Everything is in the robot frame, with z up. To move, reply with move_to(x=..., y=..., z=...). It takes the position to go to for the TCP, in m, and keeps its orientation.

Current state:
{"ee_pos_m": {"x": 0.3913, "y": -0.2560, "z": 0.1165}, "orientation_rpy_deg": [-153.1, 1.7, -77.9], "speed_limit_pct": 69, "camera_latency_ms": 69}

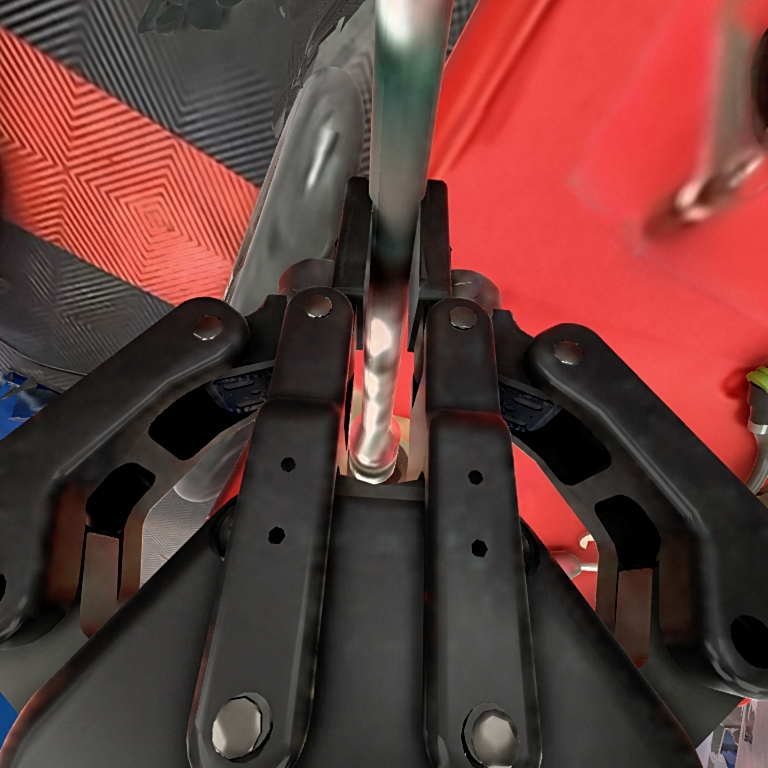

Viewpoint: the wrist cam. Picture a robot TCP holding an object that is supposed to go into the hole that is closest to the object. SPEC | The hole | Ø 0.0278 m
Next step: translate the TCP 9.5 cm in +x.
move_to(x=0.4863, y=-0.2560, z=0.1165)
